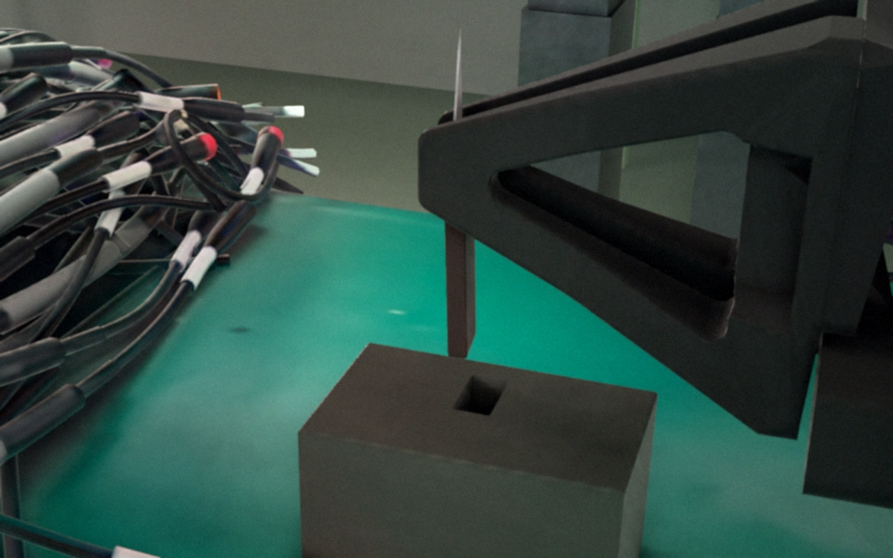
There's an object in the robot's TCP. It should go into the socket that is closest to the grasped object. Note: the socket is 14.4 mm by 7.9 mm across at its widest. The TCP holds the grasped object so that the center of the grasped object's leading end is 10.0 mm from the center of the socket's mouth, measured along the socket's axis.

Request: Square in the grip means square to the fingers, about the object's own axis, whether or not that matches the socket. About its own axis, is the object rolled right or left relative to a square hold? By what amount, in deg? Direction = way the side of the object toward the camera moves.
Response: 6.2 deg right
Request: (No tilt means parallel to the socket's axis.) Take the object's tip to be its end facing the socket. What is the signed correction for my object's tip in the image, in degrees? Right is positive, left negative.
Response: -2.5°
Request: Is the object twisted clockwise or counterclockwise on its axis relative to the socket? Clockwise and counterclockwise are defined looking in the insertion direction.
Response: Counterclockwise
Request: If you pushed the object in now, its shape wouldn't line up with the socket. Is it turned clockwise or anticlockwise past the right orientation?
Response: It's turned anticlockwise past it.
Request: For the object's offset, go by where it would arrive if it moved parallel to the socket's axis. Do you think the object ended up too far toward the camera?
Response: No
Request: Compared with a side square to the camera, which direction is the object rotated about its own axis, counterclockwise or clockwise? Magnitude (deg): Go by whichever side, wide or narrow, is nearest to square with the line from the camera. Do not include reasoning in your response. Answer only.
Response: 11.2 deg clockwise
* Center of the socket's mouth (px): (480, 394)
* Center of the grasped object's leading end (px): (462, 349)
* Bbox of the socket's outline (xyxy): [451, 374, 508, 415]
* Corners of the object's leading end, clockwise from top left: (457, 336), (476, 337), (467, 362), (447, 360)
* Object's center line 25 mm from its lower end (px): (460, 233)
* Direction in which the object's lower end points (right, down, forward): [0.02, 0.91, 0.42]
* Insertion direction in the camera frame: [-0.02, 0.90, 0.43]
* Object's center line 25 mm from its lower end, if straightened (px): (465, 234)
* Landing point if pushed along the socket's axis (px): (460, 392)
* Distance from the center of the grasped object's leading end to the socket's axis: 4 mm
